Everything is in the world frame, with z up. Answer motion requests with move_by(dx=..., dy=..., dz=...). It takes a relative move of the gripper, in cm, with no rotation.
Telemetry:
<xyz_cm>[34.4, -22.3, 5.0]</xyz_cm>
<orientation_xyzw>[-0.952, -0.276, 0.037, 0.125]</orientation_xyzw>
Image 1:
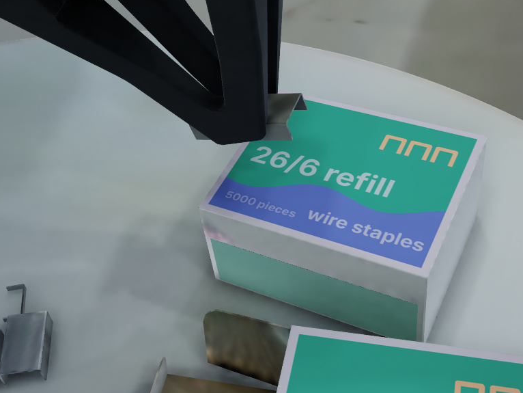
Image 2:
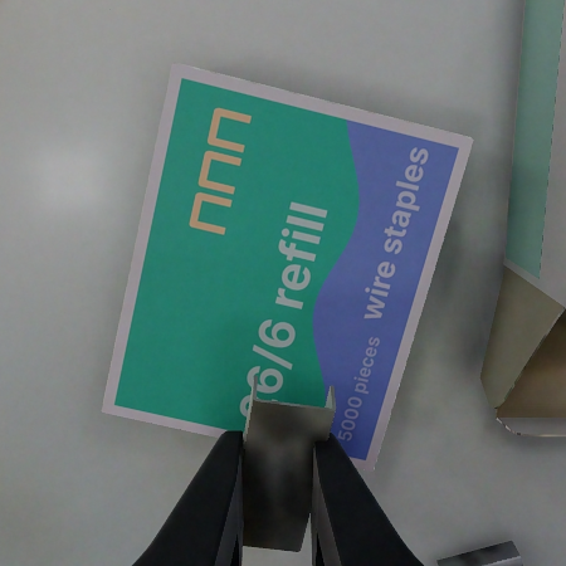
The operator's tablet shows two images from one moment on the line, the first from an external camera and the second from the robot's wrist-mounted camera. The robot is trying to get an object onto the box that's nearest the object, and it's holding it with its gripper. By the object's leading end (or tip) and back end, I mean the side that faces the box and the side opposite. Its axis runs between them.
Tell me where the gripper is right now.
[34.4, -22.3, 5.0]

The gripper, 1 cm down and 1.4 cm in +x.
move_by(dx=1.4, dy=0.0, dz=-1.0)
